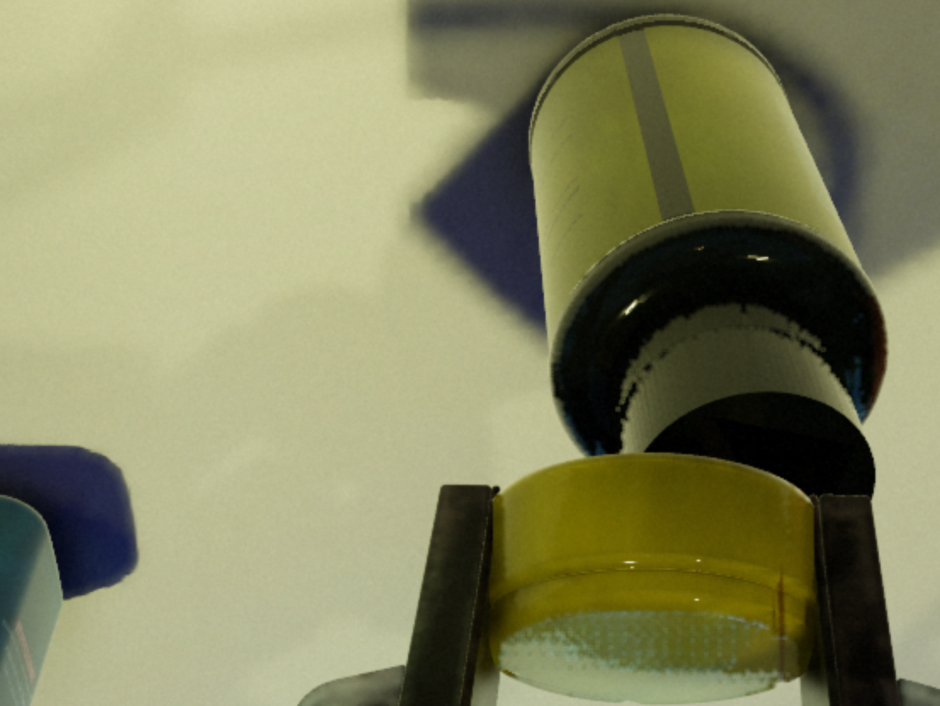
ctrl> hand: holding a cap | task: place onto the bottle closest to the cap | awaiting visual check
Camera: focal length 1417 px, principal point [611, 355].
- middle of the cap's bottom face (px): [651, 522]
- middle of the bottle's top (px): [751, 492]
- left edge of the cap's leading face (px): [491, 528]
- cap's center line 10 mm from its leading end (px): [651, 602]
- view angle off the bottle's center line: 41 degrees
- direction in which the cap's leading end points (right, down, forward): [0.02, -0.87, 0.49]
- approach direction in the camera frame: [-0.09, -0.57, 0.82]
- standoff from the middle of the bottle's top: 10.4 mm
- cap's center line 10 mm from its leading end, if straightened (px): [661, 580]
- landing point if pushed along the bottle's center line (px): [642, 468]
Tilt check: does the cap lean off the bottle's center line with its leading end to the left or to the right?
right
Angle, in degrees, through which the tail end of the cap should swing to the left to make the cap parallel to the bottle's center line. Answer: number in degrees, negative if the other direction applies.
-11
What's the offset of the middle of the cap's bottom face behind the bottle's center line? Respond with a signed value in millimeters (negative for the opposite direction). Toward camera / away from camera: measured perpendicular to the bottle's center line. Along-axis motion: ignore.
-7.6
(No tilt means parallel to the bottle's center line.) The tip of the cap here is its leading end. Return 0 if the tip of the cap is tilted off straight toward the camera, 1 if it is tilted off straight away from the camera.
0
